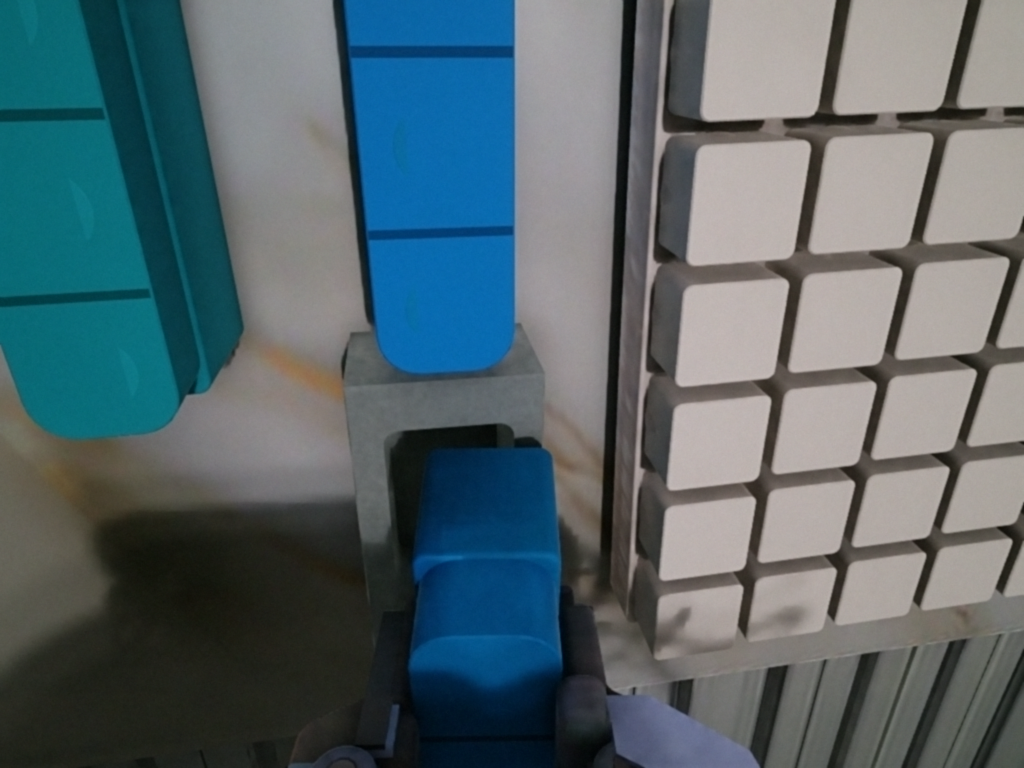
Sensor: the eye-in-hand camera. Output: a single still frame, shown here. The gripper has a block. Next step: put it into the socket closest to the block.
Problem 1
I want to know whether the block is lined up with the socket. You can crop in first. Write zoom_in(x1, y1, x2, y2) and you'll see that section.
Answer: zoom_in(150, 188, 730, 768)
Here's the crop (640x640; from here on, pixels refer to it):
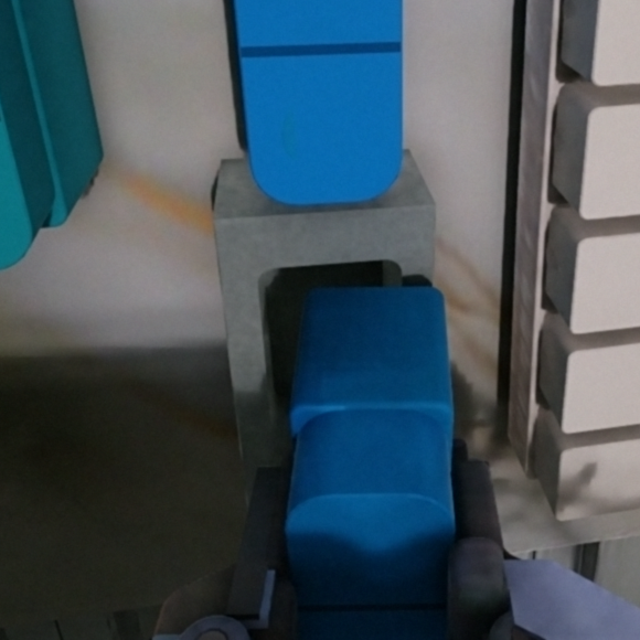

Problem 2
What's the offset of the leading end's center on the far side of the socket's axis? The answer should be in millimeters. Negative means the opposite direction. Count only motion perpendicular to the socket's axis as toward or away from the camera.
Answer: 3

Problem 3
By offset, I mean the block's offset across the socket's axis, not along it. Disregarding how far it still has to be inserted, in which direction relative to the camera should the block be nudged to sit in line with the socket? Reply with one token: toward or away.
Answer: toward

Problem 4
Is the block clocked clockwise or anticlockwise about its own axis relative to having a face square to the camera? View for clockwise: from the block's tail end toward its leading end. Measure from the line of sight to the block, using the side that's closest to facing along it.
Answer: anticlockwise

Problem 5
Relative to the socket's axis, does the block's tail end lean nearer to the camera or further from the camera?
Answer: further

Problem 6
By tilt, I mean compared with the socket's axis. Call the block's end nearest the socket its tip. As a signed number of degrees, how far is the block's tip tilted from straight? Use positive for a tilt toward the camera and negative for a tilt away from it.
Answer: +3°

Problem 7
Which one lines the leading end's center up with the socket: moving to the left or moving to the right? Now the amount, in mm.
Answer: 10 mm left

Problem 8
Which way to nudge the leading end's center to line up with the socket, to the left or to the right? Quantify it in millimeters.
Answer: 10 mm left

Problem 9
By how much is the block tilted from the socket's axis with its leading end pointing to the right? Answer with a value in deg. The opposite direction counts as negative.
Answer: 9

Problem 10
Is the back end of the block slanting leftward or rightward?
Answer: It slants leftward.

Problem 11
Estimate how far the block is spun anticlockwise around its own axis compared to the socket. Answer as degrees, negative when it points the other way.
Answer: 1

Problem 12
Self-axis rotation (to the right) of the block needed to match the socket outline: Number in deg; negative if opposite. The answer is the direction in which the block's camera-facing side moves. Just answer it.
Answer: 1

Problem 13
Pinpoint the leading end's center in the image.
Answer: (376, 391)

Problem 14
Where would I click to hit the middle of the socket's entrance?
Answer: (335, 376)

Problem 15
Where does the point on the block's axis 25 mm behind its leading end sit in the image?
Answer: (375, 470)

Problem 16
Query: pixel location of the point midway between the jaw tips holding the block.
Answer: (374, 492)

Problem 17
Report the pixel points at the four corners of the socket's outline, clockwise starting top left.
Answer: (256, 269), (402, 258), (400, 466), (276, 481)

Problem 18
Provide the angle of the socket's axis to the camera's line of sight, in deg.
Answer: 38

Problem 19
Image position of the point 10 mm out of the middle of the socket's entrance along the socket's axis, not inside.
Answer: (338, 402)

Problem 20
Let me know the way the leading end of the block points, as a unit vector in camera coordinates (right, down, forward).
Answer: [-0.01, -0.50, 0.86]

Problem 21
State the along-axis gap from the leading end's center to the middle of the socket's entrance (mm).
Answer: 5

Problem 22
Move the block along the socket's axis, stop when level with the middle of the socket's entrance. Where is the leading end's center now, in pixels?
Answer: (373, 378)
